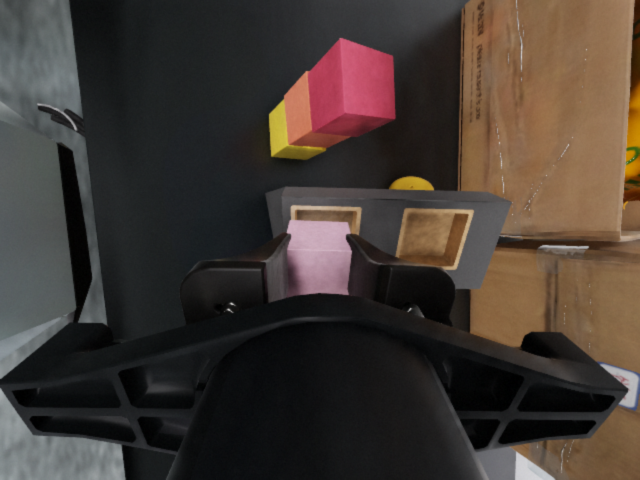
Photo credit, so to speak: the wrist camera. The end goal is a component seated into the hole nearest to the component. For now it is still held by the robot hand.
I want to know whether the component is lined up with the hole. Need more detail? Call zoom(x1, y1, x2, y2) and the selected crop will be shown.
zoom(260, 180, 420, 340)
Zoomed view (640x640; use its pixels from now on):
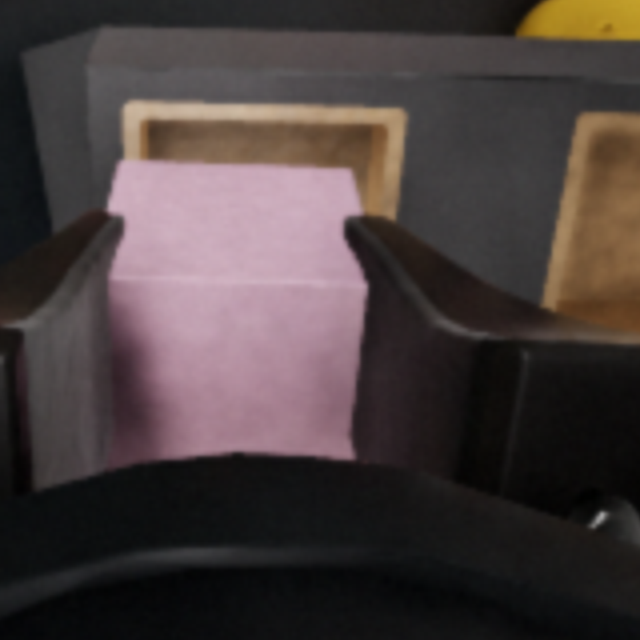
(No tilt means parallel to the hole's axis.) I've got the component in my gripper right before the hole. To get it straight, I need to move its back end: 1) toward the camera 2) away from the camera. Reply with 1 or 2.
1
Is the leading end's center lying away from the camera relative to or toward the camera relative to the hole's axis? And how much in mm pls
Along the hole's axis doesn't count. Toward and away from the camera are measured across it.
Away, 1 mm
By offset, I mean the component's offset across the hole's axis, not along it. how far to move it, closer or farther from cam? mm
closer, 1 mm
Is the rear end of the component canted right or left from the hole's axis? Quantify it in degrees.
0°
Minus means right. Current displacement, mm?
5 mm
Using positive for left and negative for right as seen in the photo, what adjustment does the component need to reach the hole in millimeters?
-5 mm
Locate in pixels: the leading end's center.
[230, 263]
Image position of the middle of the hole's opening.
[259, 234]
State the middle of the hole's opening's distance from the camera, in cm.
16.3 cm
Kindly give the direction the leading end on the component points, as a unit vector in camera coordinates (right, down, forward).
[-0.01, -0.50, 0.87]
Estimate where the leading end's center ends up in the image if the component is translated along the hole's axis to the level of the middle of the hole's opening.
[230, 243]
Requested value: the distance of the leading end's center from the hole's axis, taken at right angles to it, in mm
5 mm
